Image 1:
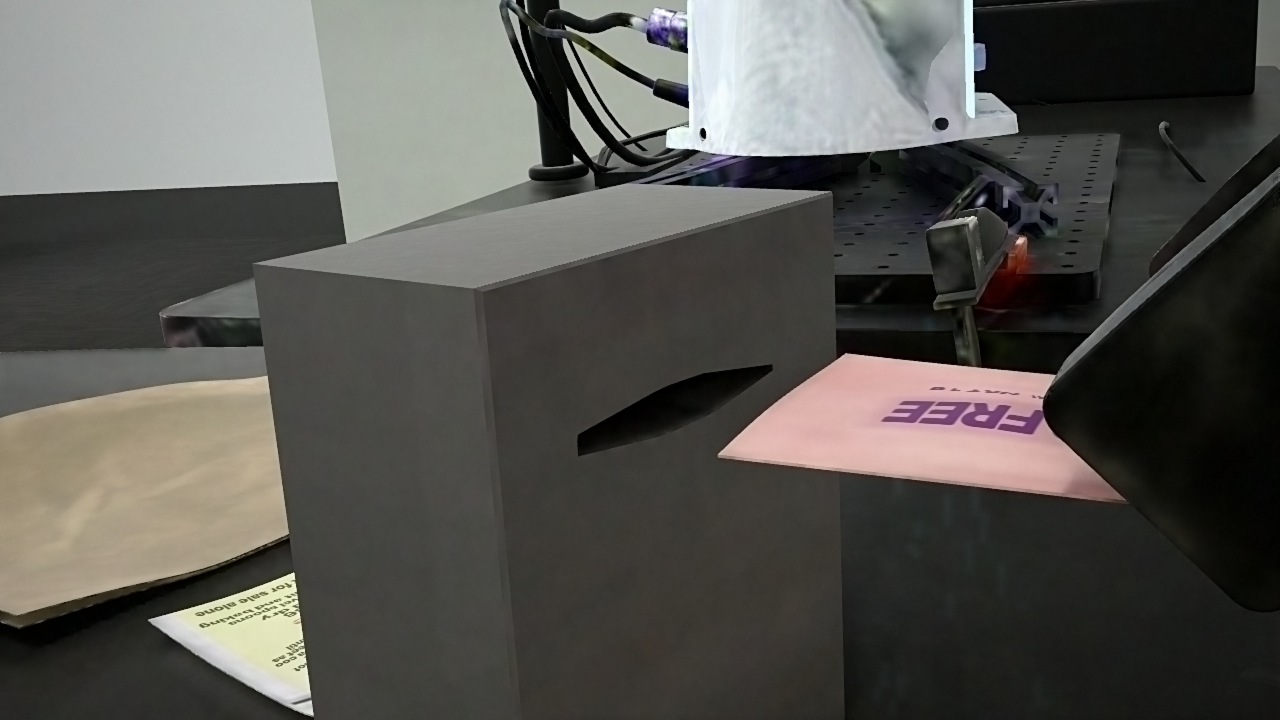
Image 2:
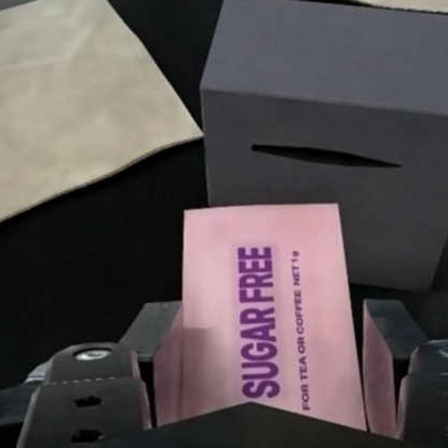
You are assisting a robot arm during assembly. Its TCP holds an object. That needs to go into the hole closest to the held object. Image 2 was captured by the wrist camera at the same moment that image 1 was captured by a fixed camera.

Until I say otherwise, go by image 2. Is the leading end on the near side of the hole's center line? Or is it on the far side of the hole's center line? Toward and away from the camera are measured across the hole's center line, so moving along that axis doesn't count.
near side

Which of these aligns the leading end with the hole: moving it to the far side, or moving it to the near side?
far side

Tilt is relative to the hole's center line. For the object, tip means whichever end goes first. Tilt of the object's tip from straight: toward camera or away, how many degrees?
Toward, 2°

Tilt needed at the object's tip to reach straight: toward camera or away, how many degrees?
Away, 2°

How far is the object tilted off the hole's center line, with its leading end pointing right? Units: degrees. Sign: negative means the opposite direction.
-11

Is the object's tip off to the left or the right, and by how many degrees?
The left, 11°

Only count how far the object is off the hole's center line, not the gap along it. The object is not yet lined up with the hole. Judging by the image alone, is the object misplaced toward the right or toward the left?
Toward the left
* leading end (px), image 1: (786, 397)
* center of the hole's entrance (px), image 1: (684, 403)
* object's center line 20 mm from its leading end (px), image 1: (991, 422)
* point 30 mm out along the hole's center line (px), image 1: (916, 441)
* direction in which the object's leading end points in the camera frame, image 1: [-0.88, -0.10, 0.46]
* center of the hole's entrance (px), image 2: (325, 157)
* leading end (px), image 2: (261, 205)
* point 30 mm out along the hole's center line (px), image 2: (313, 257)
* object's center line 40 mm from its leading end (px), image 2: (269, 375)
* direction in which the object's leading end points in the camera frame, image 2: [-0.04, -0.78, 0.63]
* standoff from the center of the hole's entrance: 23 mm
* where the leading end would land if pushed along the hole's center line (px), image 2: (274, 131)
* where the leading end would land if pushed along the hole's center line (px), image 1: (608, 369)

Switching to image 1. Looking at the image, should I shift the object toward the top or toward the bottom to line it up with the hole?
Shift it toward the bottom of the image.

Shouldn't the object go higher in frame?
No
